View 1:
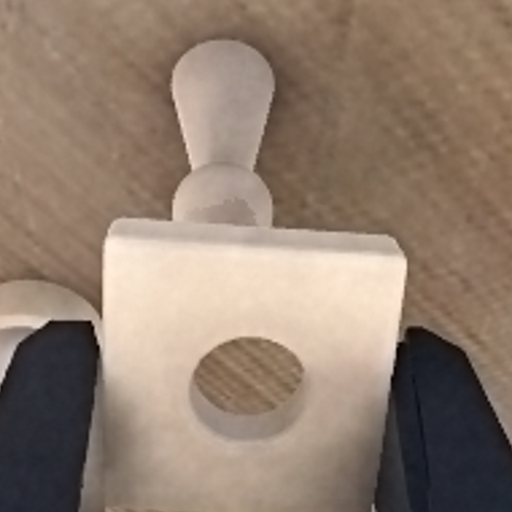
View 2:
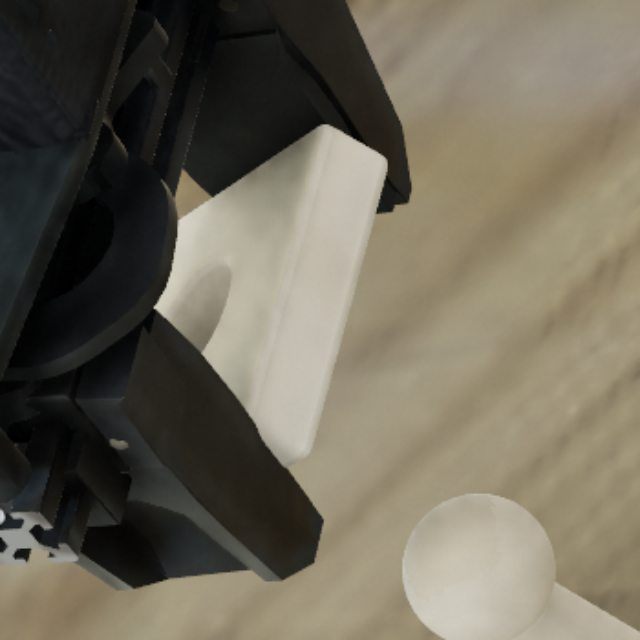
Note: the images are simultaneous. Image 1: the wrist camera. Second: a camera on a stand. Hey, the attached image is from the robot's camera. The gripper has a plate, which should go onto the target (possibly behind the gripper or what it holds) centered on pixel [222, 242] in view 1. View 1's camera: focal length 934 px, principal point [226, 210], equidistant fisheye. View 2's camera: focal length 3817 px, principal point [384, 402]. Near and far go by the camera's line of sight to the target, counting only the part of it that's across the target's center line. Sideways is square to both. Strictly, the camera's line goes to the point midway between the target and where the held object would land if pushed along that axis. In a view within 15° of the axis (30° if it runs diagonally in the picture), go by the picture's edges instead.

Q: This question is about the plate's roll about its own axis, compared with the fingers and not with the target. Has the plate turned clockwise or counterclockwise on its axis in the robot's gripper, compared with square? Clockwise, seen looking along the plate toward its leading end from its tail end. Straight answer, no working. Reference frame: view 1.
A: clockwise
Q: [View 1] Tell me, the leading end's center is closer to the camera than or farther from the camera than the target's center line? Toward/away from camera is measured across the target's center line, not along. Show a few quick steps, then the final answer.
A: View 1: leading end at [245, 362], target at [222, 242]
View 2: leading end at [254, 364], target at [438, 532]
Let g be the gap along the axis, d the offset away from view 1's camera, and s the offset to the right in view 1
s ≈ 3.8 mm
In view 1 it looks 19.0 mm out along the axis: 0.63 g + 0.78 d - 0.01 s = 19.0
In view 2 it looks 30.9 mm out along the axis: 0.74 g - 0.48 d + 0.47 s = 30.9
Solving: g = 36.2 mm, d = -4.8 mm
So: closer
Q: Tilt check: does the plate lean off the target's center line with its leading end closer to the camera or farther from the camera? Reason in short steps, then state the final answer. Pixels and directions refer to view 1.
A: If it were straight, the plate would be seen about 46° from end-on
It's seen about 25° from end-on
Its tail end leans 46 - 25 = 21° closer to the camera, so its leading end points farther from the camera
So: farther
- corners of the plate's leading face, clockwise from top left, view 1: [111, 214], [397, 230], [363, 489], [107, 478]
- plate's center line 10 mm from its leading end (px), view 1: [247, 391]
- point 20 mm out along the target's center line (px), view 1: [222, 314]
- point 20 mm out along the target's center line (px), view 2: [353, 451]
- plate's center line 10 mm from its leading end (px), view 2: [188, 328]
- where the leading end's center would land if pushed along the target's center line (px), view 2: [412, 514]
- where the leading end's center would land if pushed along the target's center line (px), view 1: [241, 222]
